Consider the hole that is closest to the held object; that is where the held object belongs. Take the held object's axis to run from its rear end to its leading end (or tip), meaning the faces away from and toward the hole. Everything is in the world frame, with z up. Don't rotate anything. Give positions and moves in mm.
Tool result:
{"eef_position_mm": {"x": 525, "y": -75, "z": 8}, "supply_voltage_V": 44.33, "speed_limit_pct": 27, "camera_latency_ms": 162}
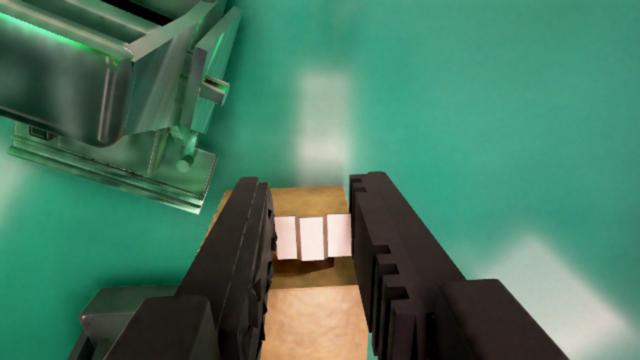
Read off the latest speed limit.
27%
